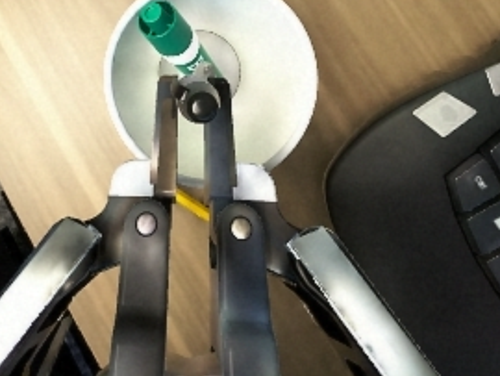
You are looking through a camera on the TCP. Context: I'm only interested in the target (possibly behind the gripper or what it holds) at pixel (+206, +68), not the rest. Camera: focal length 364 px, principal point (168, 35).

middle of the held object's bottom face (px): (191, 91)
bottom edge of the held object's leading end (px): (191, 108)
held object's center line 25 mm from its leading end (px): (195, 97)
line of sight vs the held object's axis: 5°
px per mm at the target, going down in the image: 2.4
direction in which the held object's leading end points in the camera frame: [0.02, 0.08, 1.00]
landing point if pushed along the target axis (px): (190, 87)

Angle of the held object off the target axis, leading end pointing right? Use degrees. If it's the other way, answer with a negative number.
-2

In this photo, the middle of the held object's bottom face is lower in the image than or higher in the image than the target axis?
lower
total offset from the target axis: 10.3 mm
